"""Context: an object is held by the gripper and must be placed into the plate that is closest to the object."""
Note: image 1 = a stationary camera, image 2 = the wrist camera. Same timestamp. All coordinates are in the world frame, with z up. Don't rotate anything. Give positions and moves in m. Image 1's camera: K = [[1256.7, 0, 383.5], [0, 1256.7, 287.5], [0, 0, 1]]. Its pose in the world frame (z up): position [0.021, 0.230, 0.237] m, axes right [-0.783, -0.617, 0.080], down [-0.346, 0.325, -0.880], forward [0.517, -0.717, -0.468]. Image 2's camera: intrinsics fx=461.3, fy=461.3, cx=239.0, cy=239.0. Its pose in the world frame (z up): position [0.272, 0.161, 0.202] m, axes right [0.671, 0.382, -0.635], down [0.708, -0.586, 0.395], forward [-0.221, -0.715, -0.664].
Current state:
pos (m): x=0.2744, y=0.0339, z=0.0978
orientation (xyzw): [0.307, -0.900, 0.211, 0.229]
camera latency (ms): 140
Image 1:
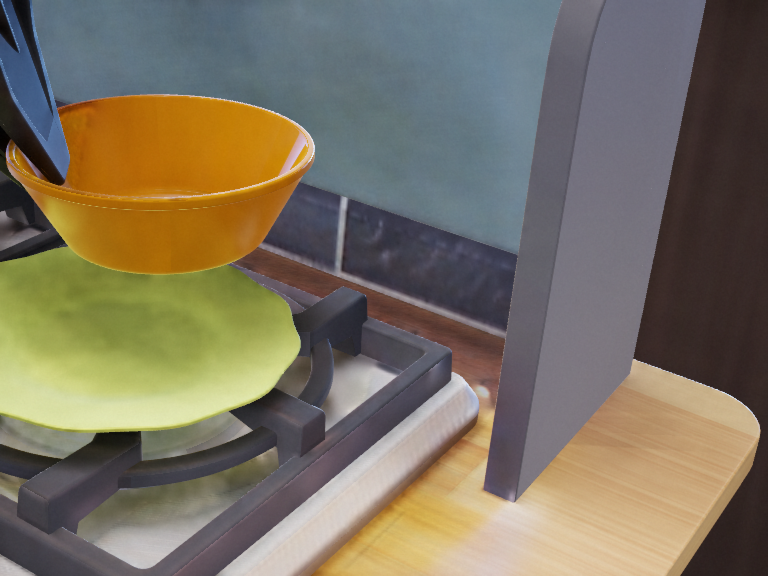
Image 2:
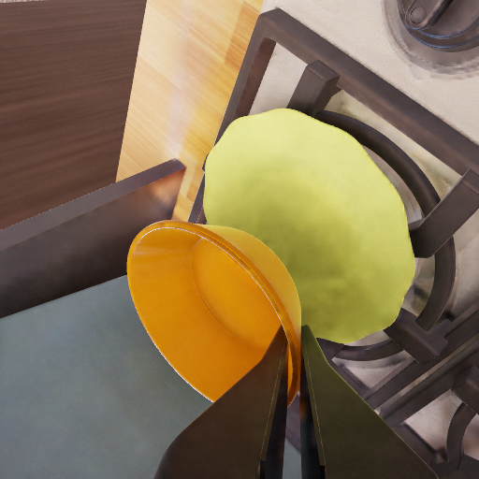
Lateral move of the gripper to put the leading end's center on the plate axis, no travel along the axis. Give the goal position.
x=0.2719, y=0.0499, z=0.0978
